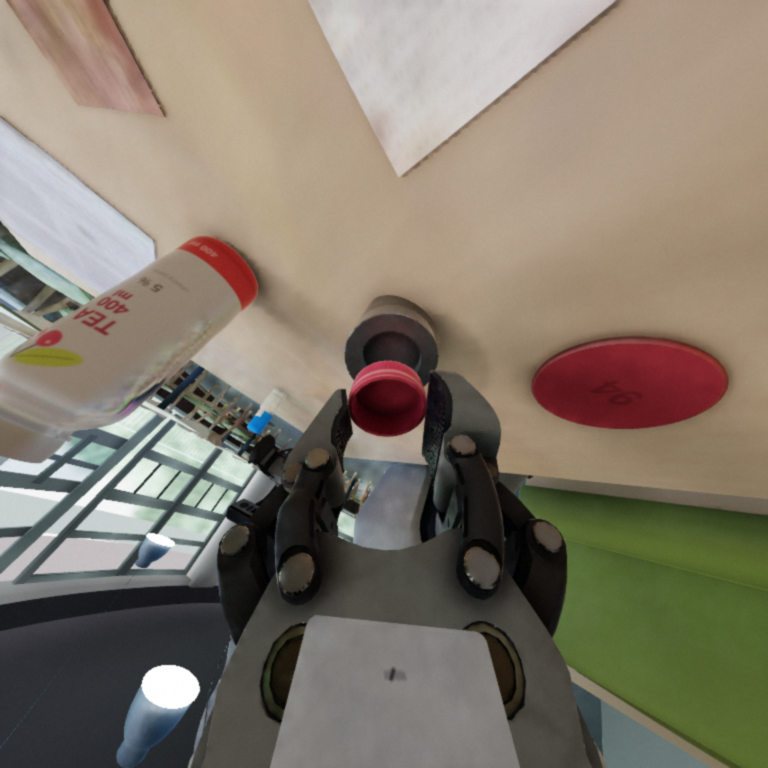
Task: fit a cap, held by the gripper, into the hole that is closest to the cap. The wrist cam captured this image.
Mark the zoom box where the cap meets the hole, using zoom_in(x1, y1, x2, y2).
zoom_in(290, 290, 450, 450)
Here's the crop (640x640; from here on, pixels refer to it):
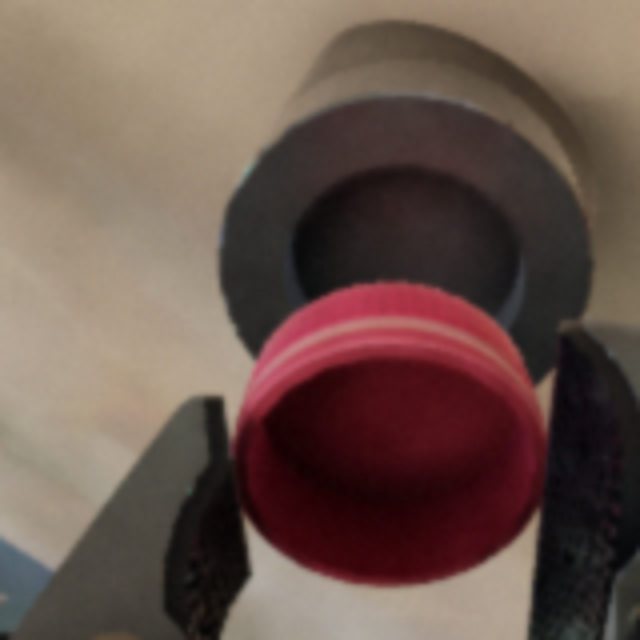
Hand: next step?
Tilt the cap's tail end 4 degrees left and 2 degrees toward the camera, pivoting on its leading end. Move the cap 0.5 mm right and 0.9 mm toward the camera. Then slide it straight in.
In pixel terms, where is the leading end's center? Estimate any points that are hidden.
(389, 397)
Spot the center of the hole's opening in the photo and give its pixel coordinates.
(403, 280)
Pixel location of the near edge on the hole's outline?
(414, 164)
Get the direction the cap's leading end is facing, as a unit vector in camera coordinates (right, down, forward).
[0.00, -0.56, 0.83]
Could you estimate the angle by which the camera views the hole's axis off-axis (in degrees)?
26 degrees
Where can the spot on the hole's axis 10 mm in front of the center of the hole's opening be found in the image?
(401, 306)
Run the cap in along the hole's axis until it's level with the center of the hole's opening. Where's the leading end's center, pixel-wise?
(400, 284)
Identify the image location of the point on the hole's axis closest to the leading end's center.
(393, 392)
